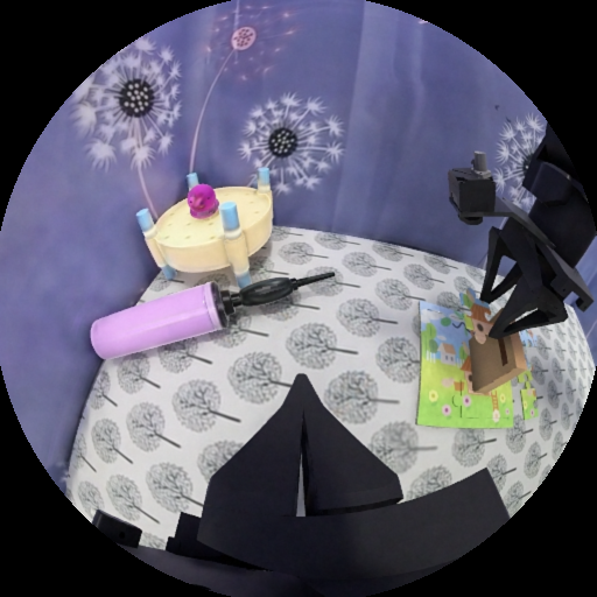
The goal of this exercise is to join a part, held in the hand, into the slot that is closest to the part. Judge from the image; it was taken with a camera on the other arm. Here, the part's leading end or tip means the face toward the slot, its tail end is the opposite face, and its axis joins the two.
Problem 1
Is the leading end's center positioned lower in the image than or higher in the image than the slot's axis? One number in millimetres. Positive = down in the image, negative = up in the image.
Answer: -19.4
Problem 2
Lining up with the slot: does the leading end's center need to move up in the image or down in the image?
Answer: Down
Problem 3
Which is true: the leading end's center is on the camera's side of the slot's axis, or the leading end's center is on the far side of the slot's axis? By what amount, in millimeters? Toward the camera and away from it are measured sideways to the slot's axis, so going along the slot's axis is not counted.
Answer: Far side, 14.5 mm
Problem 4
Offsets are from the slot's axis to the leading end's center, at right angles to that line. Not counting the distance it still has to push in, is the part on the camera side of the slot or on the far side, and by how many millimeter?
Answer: On the far side, 14.5 mm.
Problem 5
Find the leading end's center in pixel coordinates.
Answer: (492, 319)
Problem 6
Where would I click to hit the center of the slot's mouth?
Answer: (501, 342)
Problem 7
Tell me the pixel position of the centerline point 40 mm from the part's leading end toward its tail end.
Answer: (464, 309)
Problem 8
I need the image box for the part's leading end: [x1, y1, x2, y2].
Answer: [487, 302, 496, 337]
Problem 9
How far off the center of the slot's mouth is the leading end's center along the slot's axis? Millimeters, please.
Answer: 10.4 mm
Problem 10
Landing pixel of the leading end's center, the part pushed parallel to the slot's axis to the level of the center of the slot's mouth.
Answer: (498, 321)
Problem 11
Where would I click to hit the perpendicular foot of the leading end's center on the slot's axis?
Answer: (494, 340)
